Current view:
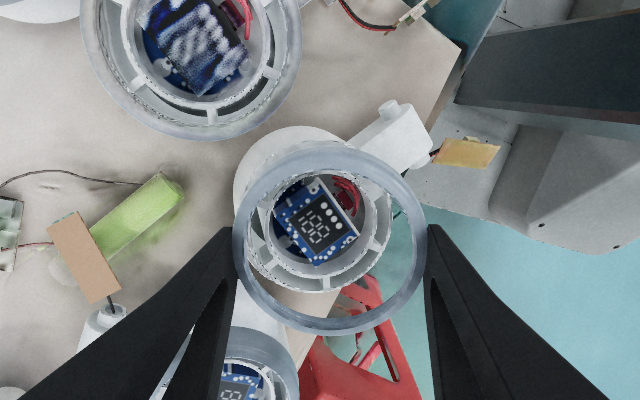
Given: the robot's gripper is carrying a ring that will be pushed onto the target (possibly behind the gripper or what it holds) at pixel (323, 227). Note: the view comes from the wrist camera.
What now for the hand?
Swing the ring's back end 16 degrees right, pivoting on its leading end. Then guide it straight on.

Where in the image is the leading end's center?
(329, 239)

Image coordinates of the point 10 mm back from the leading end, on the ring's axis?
(328, 252)

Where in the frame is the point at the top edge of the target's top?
(323, 152)

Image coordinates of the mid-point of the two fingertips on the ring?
(329, 237)

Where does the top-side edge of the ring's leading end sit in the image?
(330, 145)

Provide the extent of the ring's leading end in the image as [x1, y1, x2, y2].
[236, 145, 425, 321]

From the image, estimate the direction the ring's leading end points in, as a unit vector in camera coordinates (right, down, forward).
[0.06, -0.28, 0.96]

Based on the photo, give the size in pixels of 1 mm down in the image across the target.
2.7

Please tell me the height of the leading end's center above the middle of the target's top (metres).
0.0108 m

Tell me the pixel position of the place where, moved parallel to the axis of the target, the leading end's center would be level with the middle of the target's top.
(321, 227)

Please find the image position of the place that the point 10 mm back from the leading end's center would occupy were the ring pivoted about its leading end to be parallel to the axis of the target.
(337, 252)
